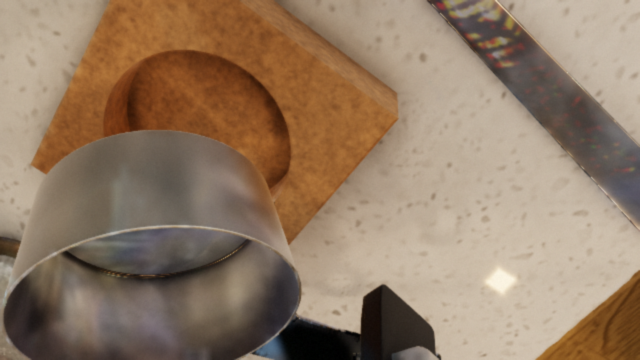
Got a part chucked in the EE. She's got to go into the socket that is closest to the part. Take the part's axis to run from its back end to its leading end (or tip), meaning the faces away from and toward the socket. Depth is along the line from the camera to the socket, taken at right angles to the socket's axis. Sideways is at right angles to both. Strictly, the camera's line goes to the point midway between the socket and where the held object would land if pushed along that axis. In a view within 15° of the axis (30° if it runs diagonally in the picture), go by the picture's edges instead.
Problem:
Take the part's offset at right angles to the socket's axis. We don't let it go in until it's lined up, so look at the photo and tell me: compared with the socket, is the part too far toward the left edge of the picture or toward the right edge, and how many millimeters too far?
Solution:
Toward the right edge, 2.3 mm

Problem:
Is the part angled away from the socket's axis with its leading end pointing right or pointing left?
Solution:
left

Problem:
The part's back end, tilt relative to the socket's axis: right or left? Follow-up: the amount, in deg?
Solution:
right, 27 degrees

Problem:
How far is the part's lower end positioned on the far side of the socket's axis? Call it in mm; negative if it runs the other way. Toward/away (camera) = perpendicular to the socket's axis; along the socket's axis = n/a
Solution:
-3.2

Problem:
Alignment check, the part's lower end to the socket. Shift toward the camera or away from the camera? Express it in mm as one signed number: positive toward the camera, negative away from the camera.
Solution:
-3.2

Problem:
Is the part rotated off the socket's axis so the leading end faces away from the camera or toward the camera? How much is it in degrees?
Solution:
toward, 4 degrees

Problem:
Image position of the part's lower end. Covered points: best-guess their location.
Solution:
x=159, y=211

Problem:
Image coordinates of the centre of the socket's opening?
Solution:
x=197, y=146

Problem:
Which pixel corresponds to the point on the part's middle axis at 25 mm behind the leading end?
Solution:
x=162, y=306

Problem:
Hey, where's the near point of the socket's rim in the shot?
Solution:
x=251, y=73

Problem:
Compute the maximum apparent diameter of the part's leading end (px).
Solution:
236 px

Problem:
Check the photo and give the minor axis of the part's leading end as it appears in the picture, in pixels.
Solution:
149 px

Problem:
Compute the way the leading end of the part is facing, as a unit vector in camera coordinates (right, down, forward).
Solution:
[-0.22, -0.71, 0.66]

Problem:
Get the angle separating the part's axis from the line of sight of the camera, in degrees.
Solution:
49 degrees

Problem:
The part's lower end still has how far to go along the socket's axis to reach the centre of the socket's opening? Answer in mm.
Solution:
39.2 mm

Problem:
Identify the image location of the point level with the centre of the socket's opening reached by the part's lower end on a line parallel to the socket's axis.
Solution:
x=209, y=143
